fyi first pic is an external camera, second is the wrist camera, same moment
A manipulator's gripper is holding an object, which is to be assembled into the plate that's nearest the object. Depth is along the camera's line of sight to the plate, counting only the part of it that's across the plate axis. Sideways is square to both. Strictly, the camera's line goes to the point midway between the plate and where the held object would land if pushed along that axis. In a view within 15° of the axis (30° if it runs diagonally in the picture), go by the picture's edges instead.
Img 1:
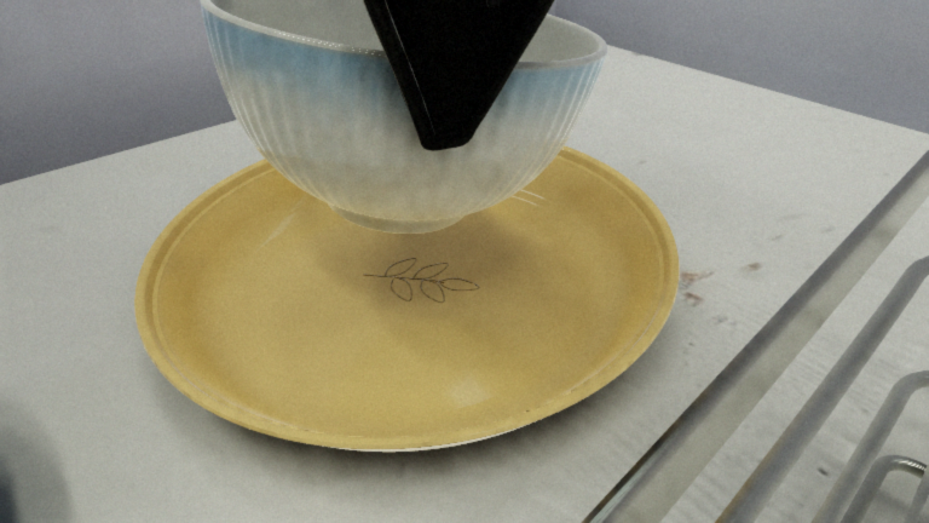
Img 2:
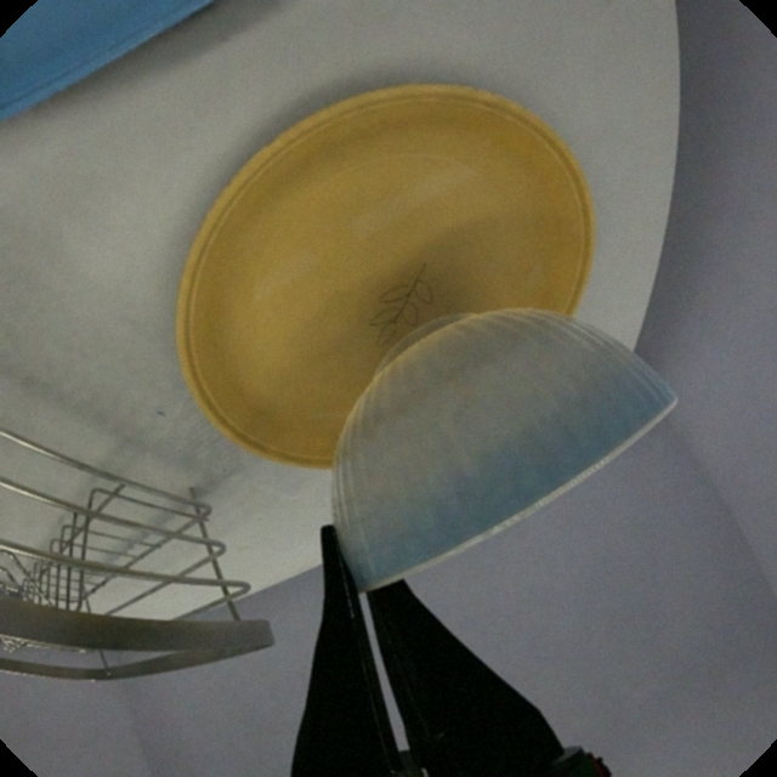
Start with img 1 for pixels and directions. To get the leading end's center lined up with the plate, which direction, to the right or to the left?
Right

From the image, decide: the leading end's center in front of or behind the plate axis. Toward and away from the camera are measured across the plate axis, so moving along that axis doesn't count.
In front

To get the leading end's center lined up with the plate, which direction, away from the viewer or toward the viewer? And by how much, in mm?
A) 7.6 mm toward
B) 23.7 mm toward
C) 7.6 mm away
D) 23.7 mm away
C

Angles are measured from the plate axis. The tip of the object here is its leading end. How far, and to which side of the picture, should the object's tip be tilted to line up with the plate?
9.6° to the right

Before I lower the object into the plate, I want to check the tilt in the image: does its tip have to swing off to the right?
Yes

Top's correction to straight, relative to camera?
4.3° toward the camera.

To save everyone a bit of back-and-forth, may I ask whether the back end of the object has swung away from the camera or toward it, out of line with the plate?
Away
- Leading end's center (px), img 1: (397, 201)
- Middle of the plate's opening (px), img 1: (411, 232)
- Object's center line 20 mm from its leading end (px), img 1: (401, 148)
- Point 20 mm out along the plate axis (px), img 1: (407, 186)
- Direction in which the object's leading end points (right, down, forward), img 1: [-0.13, 0.85, 0.50]
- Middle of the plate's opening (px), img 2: (425, 334)
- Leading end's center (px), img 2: (432, 358)
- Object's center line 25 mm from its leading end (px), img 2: (466, 413)
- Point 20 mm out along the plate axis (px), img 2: (449, 366)
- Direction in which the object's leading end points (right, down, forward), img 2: [-0.42, -0.79, 0.44]
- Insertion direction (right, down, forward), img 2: [-0.38, -0.71, 0.60]
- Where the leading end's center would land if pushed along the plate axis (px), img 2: (411, 329)
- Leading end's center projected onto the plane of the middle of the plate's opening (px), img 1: (401, 244)
